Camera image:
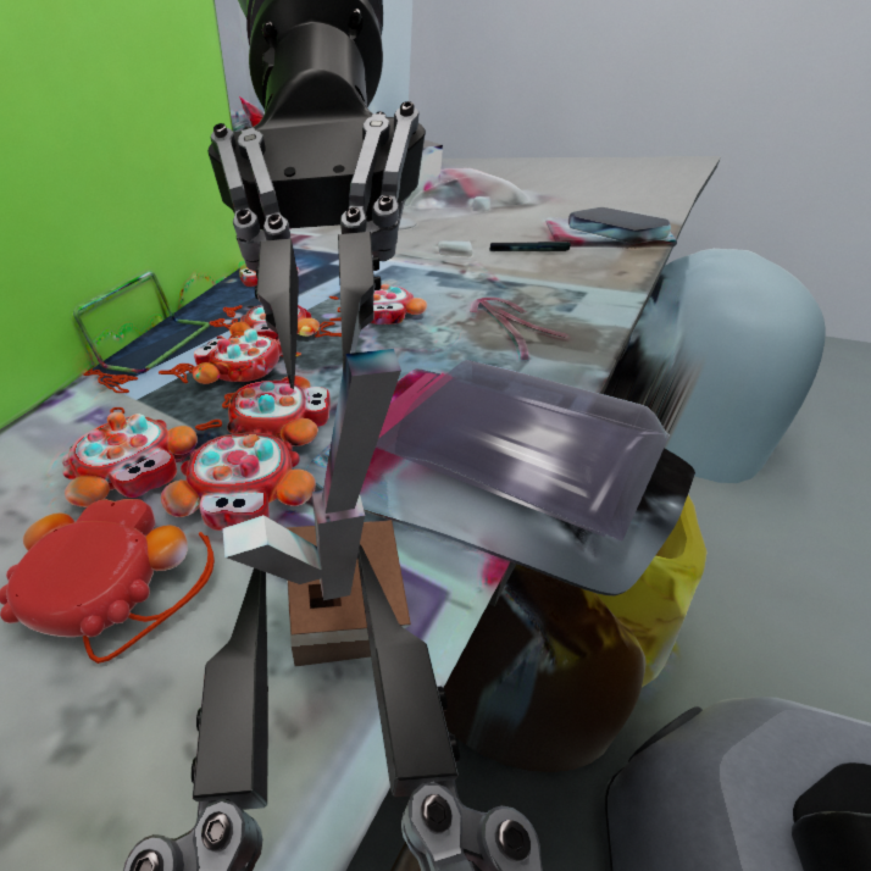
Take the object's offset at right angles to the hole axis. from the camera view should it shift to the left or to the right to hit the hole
to the left
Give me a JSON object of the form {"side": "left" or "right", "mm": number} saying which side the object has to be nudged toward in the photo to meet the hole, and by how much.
{"side": "left", "mm": 3.0}
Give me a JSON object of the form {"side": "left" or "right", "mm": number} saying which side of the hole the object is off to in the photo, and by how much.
{"side": "right", "mm": 3.0}
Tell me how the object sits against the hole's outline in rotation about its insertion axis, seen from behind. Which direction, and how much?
Counterclockwise, 5.1 degrees
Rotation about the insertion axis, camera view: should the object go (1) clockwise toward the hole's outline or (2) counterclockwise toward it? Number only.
1
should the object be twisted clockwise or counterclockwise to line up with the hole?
clockwise
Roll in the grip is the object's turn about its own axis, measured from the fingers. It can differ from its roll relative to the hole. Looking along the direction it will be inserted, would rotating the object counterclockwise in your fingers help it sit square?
No
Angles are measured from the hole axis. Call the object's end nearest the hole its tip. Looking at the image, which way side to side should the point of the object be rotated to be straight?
Left
